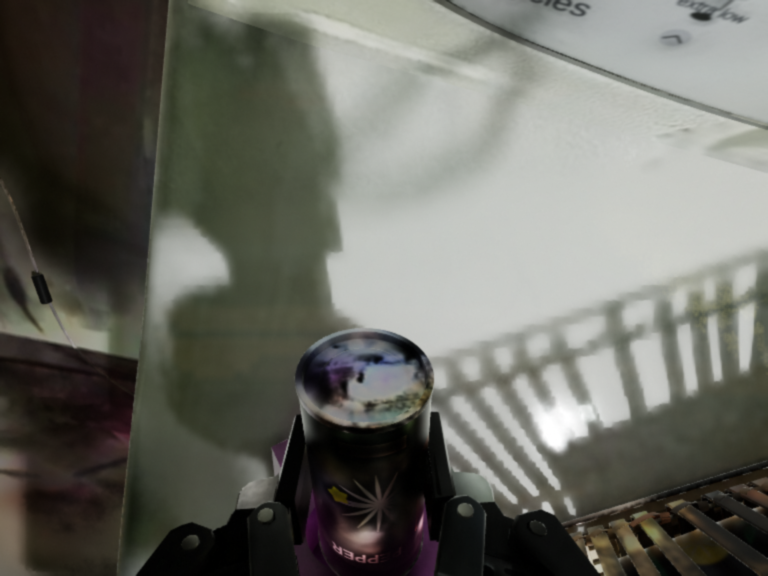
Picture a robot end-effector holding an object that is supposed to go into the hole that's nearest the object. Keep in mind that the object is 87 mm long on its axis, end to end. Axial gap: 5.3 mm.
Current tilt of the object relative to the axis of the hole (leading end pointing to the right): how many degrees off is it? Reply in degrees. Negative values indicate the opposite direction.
+1
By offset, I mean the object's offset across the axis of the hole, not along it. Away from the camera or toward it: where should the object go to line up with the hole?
Away from it
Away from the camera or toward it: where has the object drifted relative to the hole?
Toward it
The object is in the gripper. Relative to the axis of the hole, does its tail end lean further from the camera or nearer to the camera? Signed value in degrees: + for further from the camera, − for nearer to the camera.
-14
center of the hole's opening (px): (356, 526)
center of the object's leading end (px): (370, 530)
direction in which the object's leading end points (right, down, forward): [0.01, 0.83, 0.55]
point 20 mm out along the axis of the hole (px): (355, 489)
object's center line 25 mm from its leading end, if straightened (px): (369, 481)
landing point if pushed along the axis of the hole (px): (371, 540)
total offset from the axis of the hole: 9.3 mm
